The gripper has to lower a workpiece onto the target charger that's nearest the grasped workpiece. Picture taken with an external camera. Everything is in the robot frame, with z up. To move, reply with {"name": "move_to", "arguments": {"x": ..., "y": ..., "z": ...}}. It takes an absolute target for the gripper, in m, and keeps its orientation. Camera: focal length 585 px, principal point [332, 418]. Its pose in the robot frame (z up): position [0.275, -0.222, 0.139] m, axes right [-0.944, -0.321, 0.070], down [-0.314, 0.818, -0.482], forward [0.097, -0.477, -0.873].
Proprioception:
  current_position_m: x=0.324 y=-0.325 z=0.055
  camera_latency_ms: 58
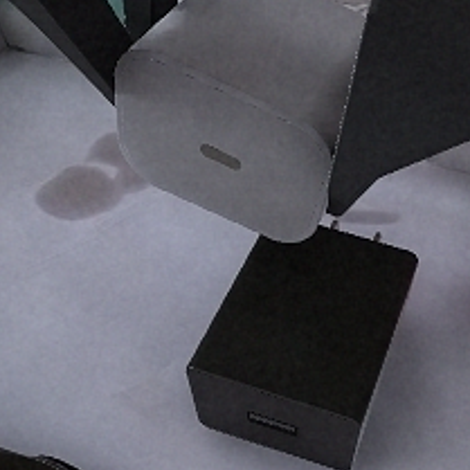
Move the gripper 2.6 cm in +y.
{"name": "move_to", "arguments": {"x": 0.324, "y": -0.299, "z": 0.055}}

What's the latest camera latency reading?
58 ms
